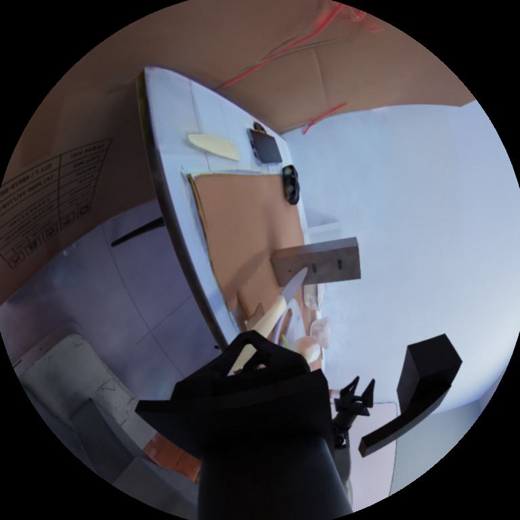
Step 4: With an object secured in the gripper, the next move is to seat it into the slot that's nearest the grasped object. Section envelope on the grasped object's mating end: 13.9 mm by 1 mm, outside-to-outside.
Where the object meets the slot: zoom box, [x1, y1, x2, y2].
[250, 230, 350, 330]
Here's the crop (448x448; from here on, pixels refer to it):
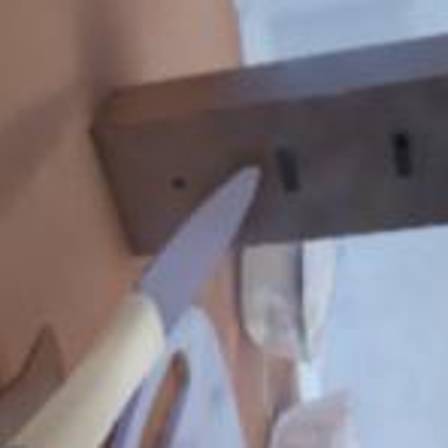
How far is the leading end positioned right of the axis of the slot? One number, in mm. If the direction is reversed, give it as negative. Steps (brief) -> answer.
Leading end at (258, 169), slot at (287, 170)
Gap along the axis ≈ 8.4 mm
Pushed straight in, it lands at (261, 156)
Its miss has a component of 28.5 px left
Scale that way ≈ 2.75 px/mm
Offset = 28.5 / 2.75 = 10.4 mm
Answer: -10.4
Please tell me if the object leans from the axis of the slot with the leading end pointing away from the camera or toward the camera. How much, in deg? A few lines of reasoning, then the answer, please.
Leading end at (258, 169)
50 mm back along its center line: (212, 232)
If it were straight, that would be at (237, 257)
The difference has a component of 16.5 px toward the camera
At about 2.62 px/mm, that's 16.5 / 2.62 = 6.3 mm
Its rear end leans asin(6.3 / 50) = 7° that way, so its leading end points away from the camera
Answer: away, 7°
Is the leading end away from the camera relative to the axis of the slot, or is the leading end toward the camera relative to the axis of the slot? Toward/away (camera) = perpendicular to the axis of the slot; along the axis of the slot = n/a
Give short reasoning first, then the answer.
Leading end at (258, 169), slot at (287, 170)
Gap along the axis ≈ 8.4 mm
Pushed straight in, it lands at (261, 156)
Its miss has a component of 7.6 px toward the camera
Scale that way ≈ 2.37 px/mm
Offset = 7.6 / 2.37 = 3.2 mm
Answer: toward
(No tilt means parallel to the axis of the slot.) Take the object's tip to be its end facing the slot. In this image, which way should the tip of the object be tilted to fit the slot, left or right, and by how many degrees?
Left, 10 degrees
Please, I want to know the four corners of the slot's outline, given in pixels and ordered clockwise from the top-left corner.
(274, 149), (290, 146), (300, 190), (284, 192)
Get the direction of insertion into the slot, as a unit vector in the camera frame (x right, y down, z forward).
[0.34, -0.49, 0.80]
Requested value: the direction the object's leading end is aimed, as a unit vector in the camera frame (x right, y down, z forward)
[0.49, -0.34, 0.80]
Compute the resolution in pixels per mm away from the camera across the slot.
2.4
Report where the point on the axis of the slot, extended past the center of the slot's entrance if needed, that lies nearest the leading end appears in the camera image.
(285, 182)
